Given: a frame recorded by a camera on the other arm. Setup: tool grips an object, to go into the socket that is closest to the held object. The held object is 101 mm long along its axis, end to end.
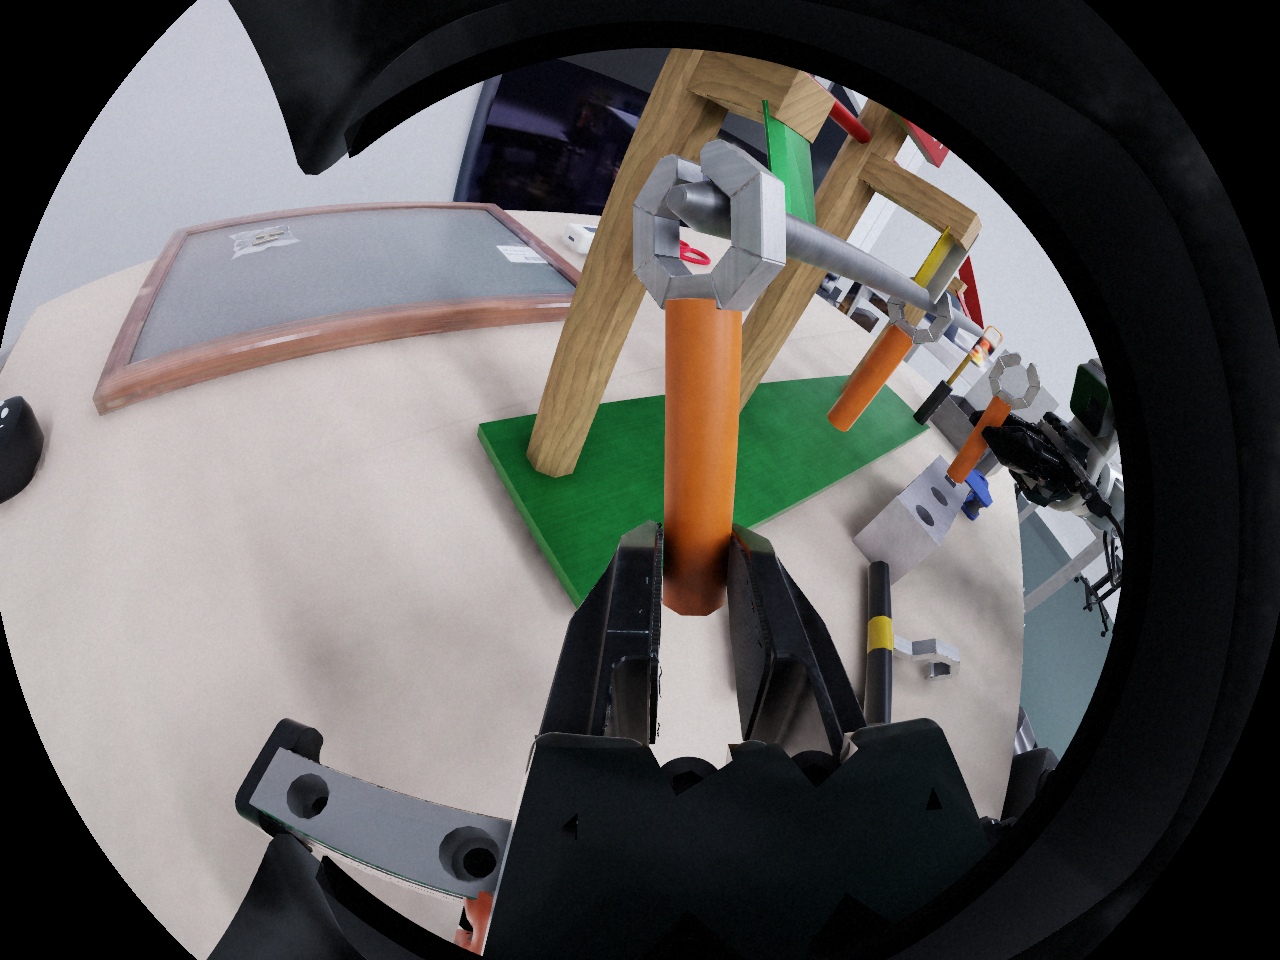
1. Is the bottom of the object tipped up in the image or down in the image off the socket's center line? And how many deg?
9 degrees down

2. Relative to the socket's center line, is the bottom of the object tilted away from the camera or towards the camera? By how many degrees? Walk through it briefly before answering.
If it were straight, the object would be seen about 74° from end-on
It's seen about 65° from end-on
Its back end leans 74 - 65 = 9° towards the camera, so its bottom points away from the camera
Answer: 9 degrees away

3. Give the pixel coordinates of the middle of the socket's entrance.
(939, 496)

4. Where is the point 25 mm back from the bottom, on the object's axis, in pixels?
(972, 450)

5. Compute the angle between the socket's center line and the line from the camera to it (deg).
71

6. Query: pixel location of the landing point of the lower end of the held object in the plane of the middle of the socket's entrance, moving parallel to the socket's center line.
(938, 492)
